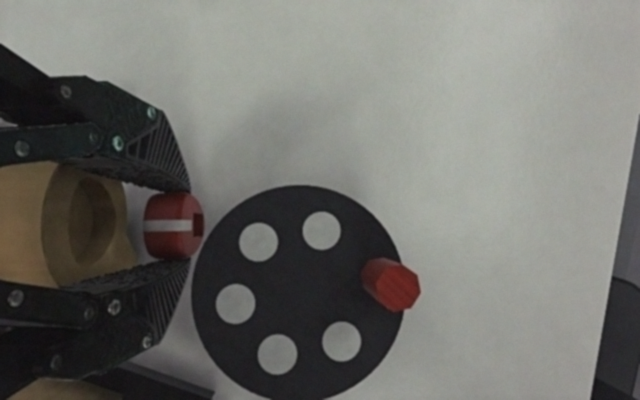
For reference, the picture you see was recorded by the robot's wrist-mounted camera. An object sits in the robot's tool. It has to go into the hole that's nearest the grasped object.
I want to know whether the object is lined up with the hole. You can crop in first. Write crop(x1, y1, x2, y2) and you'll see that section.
crop(0, 90, 240, 330)
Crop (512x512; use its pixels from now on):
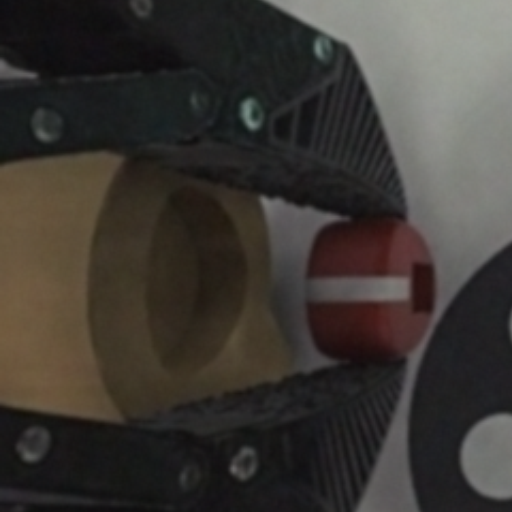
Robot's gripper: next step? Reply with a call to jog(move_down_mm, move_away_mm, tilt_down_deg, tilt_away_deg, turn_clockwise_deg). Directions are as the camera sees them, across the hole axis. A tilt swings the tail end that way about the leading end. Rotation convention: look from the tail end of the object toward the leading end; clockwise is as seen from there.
jog(-2.0, -24.9, 1, 6, 0)
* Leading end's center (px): [336, 289]
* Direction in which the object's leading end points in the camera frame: [-1.00, 0.02, 0.06]
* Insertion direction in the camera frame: [-1.00, -0.01, -0.05]
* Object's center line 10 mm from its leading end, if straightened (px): [379, 289]
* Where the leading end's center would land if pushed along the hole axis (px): [257, 289]
